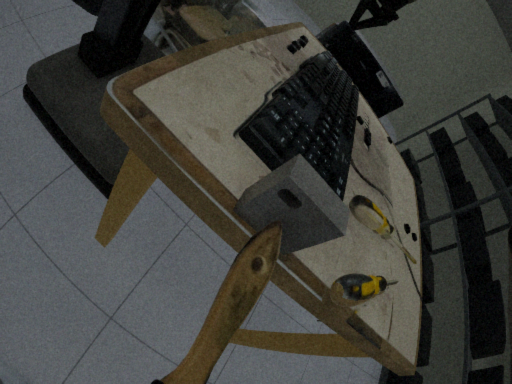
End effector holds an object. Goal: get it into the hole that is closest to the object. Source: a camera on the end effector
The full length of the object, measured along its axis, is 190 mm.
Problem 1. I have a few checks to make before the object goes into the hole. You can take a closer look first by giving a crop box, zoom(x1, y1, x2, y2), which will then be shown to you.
zoom(190, 130, 350, 290)
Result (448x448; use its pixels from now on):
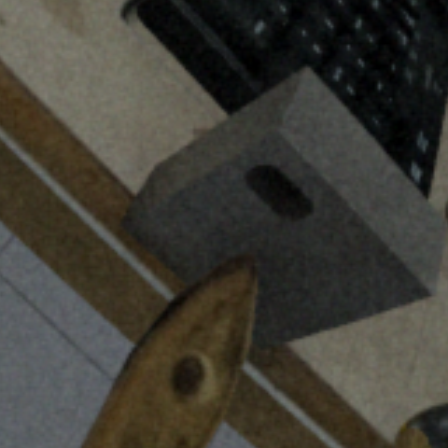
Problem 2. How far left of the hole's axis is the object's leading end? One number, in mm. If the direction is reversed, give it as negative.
0.9
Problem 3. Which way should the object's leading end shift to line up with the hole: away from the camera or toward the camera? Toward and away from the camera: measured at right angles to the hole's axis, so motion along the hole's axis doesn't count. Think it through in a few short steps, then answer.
Leading end at (247, 257), hole at (278, 193)
Gap along the axis ≈ 11.7 mm
Pushed straight in, it lands at (263, 220)
Its miss has a component of 30.9 px away from the camera
Scale that way ≈ 3.04 px/mm
Offset = 30.9 / 3.04 = 10.2 mm
Answer: toward
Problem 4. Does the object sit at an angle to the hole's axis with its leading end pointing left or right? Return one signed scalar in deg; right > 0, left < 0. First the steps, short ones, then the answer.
Leading end at (247, 257)
30 mm back along its center line: (189, 368)
If it were straight, that would be at (197, 368)
The difference has a component of 7.1 px left
At about 5.15 px/mm, that's 7.1 / 5.15 = 1.4 mm
Its rear end leans asin(1.4 / 30) = 3° that way, so its leading end points right
Answer: 3
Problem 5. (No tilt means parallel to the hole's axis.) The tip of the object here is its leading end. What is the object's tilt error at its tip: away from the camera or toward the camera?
The tip is off by 3° toward the camera.
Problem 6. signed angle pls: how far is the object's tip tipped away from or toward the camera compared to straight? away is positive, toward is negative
-3°
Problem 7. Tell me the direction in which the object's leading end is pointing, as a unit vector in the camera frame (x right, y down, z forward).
[0.42, -0.66, 0.62]
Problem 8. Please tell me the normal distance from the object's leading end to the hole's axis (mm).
10.2
